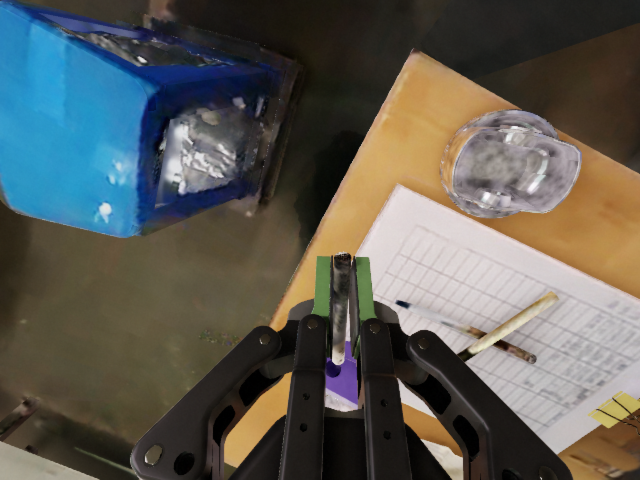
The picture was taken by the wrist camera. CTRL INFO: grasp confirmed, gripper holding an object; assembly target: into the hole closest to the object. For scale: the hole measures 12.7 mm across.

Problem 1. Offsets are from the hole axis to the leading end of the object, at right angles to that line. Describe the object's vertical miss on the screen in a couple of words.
Too far up
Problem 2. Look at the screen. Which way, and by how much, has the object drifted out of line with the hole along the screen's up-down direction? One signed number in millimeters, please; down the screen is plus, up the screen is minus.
-3.3 mm
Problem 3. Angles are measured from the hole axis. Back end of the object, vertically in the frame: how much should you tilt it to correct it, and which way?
14°, down
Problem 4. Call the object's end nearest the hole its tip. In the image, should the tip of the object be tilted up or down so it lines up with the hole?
up
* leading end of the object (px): [338, 359]
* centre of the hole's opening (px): [332, 368]
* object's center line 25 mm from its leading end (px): [338, 339]
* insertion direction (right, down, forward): [0.23, 0.58, 0.78]
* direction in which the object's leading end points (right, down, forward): [0.02, 0.77, 0.64]
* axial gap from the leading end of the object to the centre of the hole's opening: 12.5 mm
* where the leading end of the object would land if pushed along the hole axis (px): [341, 363]
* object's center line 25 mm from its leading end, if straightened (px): [331, 348]
